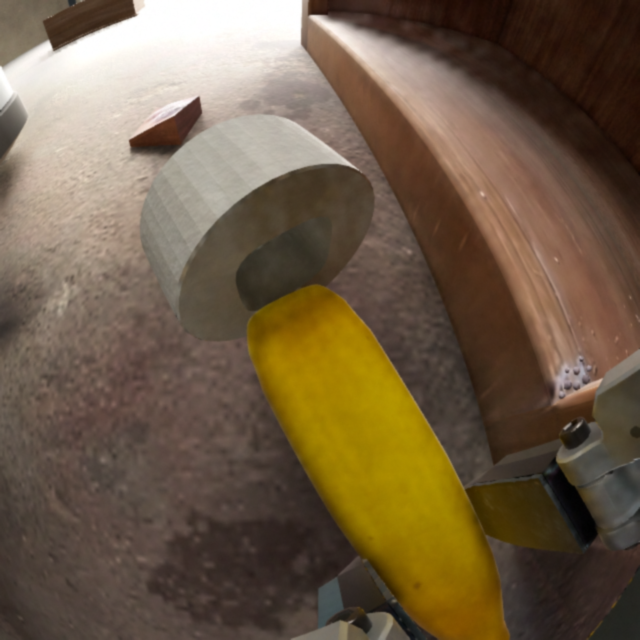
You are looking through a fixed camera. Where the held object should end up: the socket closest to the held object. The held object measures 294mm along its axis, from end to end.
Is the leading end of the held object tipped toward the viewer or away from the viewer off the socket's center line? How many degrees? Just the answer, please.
5° toward
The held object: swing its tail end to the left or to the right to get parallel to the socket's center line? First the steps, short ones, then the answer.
Leading end at (283, 308)
50 mm back along its center line: (374, 468)
If it were straight, that would be at (400, 456)
The difference has a component of 28.6 px to the left
At about 3.88 px/mm, that's 28.6 / 3.88 = 7.4 mm
Its tail end leans asin(7.4 / 50) = 9° that way, so its leading end points to the right
Answer: Right
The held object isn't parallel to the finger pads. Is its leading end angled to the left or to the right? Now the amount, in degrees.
0°
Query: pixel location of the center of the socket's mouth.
(287, 267)
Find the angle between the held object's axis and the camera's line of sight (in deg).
73
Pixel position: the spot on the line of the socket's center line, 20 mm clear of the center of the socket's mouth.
(329, 319)
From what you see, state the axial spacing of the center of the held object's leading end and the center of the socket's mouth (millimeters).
9.2
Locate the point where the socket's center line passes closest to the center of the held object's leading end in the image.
(305, 290)
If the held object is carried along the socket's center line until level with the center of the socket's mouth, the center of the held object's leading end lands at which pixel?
(265, 284)
